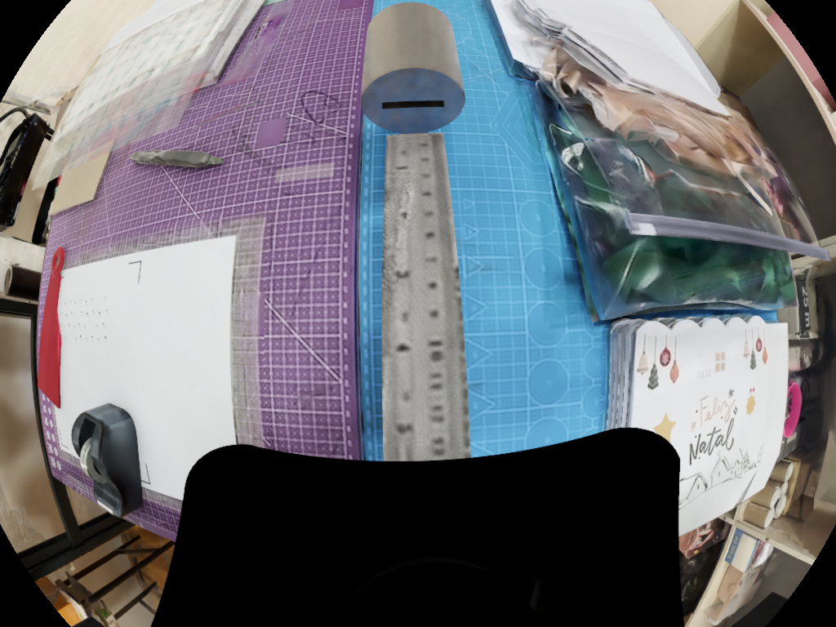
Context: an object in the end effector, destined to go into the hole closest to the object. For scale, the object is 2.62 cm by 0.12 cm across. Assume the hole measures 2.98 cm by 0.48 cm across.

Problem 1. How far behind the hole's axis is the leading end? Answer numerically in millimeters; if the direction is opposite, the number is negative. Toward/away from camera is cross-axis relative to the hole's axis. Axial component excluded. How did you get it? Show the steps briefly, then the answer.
Leading end at (414, 134), hole at (413, 104)
Gap along the axis ≈ 16.2 mm
Pushed straight in, it lands at (413, 109)
Its miss has a component of 5.4 px away from the viewer
Scale that way ≈ 1.31 px/mm
Offset = 5.4 / 1.31 = 4.1 mm
Answer: 4.1
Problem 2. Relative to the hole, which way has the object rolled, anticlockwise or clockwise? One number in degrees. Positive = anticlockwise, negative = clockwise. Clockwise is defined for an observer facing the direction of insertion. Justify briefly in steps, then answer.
Across its leading end, its midline runs from (386, 136) to (443, 133)
Matched to the hole, that would run from (386, 135) to (443, 134)
So it's rolled about 1° anticlockwise
Answer: 1
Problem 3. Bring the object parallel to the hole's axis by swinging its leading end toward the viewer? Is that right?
yes
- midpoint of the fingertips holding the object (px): (429, 539)
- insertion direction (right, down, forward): [-0.04, -0.99, 0.10]
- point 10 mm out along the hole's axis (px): (413, 119)
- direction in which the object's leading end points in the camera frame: [-0.03, -0.95, 0.32]
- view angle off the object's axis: 39 deg
